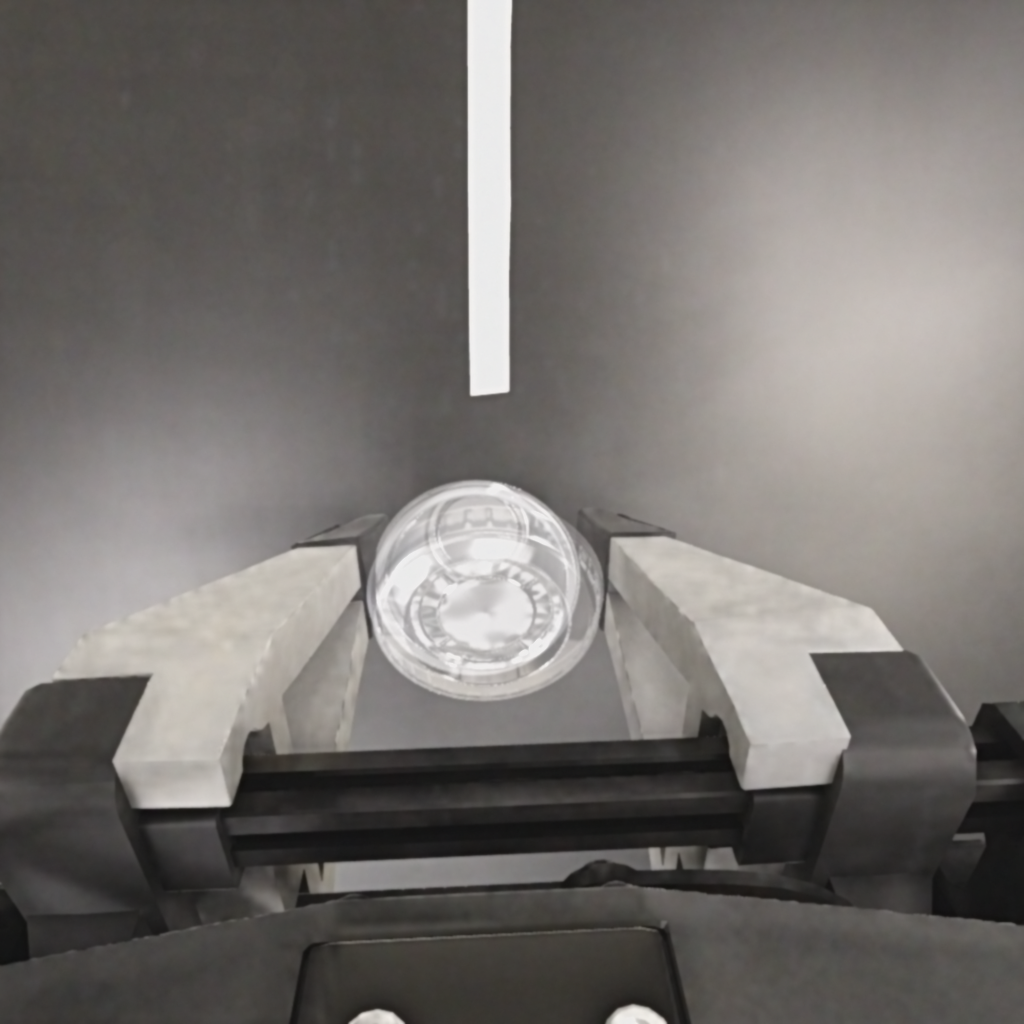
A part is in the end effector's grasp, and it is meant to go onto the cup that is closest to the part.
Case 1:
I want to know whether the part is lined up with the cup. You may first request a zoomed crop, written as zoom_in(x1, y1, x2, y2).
zoom_in(260, 410, 650, 800)
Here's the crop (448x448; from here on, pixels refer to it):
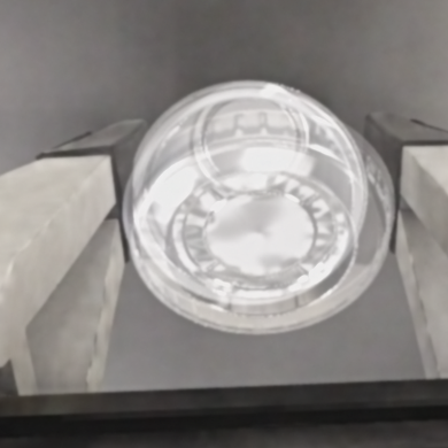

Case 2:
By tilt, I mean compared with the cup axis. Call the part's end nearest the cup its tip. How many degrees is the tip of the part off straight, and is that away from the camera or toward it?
17°, toward the camera

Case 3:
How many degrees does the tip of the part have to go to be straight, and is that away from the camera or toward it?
17°, away from the camera

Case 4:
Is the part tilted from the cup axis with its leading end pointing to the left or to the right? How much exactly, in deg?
1° left

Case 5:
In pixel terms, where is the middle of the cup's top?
[248, 199]

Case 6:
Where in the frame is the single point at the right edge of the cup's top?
[369, 201]

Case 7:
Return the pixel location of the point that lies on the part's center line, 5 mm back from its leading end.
[260, 235]

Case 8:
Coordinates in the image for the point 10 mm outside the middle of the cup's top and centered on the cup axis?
[247, 221]

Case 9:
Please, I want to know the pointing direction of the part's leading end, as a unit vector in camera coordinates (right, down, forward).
[-0.05, -0.54, 0.84]

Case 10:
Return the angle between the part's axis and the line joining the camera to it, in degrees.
40

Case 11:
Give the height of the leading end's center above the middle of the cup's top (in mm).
6.9

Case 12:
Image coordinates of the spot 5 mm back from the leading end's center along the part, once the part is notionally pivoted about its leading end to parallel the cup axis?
[259, 228]

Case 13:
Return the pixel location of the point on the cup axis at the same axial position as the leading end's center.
[247, 214]

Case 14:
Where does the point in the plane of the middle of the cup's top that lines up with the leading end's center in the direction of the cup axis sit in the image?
[260, 201]
